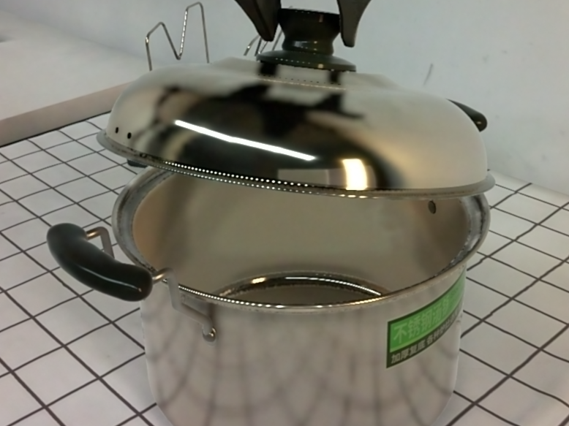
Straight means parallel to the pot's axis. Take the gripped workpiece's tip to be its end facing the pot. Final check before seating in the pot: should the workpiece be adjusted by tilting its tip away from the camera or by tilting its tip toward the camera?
It should be adjusted by tilting its tip 15° away from the camera.

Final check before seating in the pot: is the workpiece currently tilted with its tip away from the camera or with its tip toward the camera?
It is tilted with its tip 15° toward the camera.

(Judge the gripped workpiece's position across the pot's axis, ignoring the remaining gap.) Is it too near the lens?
Yes

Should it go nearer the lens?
No

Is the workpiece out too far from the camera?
No

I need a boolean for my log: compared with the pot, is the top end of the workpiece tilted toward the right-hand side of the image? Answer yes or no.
yes

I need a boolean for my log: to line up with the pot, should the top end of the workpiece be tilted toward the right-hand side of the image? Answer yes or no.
no

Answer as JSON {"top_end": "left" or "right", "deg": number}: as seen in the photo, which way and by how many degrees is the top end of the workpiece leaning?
{"top_end": "right", "deg": 7}

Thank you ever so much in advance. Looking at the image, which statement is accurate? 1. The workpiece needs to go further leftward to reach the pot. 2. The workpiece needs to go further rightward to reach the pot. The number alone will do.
2
